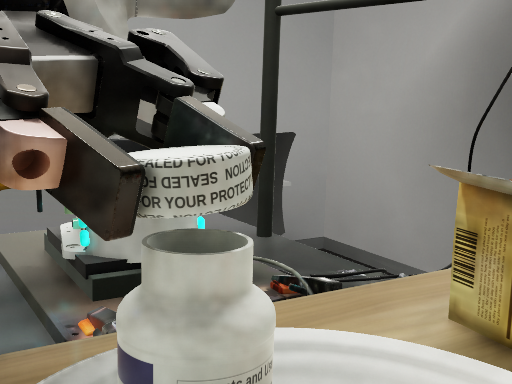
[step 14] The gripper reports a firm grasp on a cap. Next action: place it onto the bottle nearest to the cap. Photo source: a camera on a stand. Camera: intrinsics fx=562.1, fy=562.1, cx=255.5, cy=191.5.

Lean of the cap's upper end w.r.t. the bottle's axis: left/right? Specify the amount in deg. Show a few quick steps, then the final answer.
Leading end at [184, 204]
10 mm back along its center line: [181, 170]
If it were straight, that would be at [184, 170]
The difference has a component of 3.3 px left
At about 3.56 px/mm, that's 3.3 / 3.56 = 0.9 mm
Its upper end leans asin(0.9 / 10) = 5° that way, so its leading end points right
Answer: Left, 5 degrees
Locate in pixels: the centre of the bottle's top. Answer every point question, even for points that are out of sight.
[197, 239]
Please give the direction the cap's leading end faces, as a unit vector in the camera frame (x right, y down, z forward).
[0.06, 0.98, 0.16]
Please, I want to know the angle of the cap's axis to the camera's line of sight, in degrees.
80 degrees
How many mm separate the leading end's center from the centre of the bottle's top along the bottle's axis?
10.1 mm
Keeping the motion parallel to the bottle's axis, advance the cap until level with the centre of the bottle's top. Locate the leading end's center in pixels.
[184, 239]
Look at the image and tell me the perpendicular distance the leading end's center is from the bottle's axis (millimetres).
4.0 mm
